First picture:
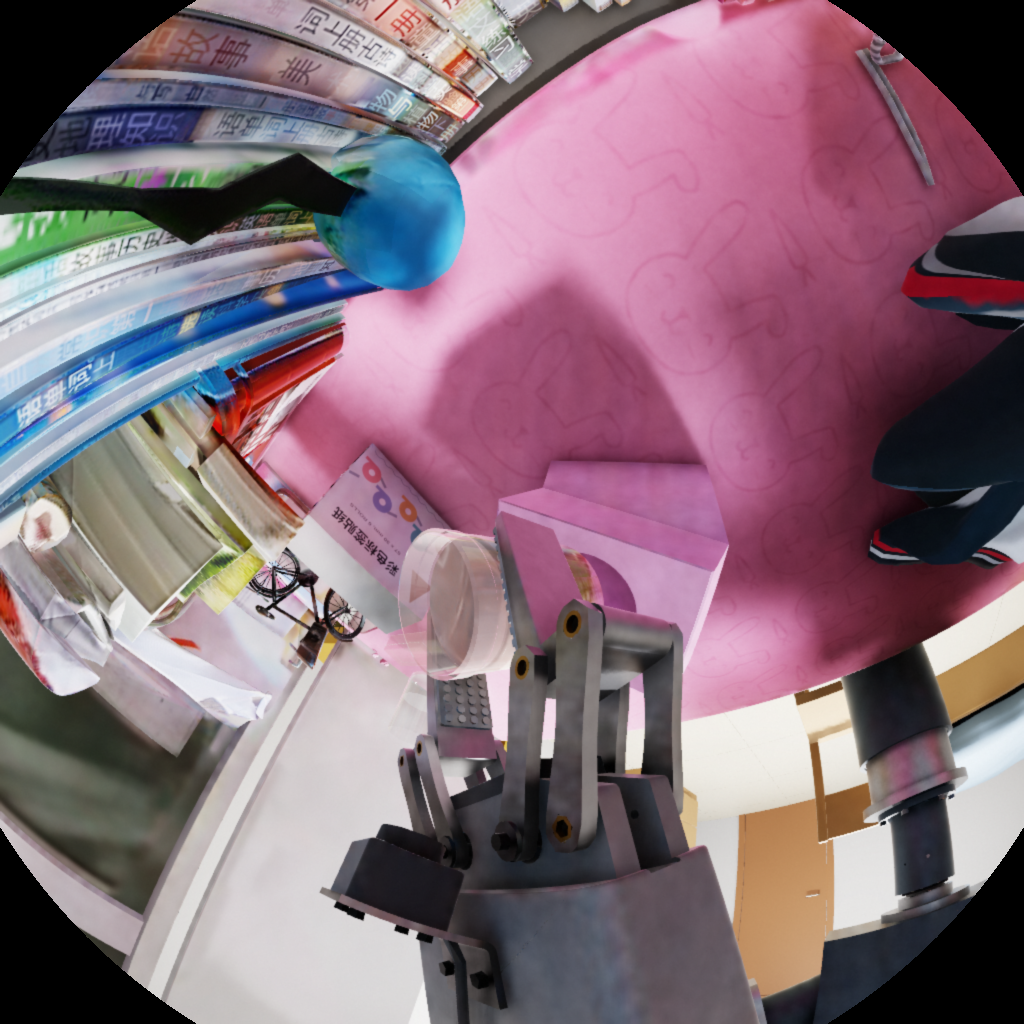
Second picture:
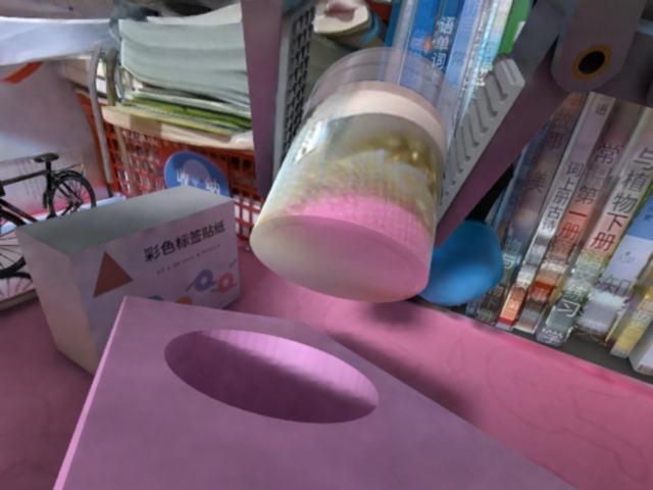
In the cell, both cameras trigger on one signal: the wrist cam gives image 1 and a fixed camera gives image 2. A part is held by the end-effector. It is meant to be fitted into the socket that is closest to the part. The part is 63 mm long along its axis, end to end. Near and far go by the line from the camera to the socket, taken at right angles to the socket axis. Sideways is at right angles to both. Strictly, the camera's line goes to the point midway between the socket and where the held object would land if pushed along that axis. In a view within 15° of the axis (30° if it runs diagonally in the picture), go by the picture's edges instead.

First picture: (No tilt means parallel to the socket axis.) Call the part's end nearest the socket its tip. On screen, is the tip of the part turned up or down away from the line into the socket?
down

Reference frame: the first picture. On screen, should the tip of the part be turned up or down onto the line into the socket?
up

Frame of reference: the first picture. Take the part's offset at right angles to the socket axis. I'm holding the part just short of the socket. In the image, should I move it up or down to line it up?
down

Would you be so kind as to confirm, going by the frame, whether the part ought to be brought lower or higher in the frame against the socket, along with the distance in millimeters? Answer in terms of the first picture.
Lower, 8 mm

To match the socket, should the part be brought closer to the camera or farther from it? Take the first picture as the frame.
Farther
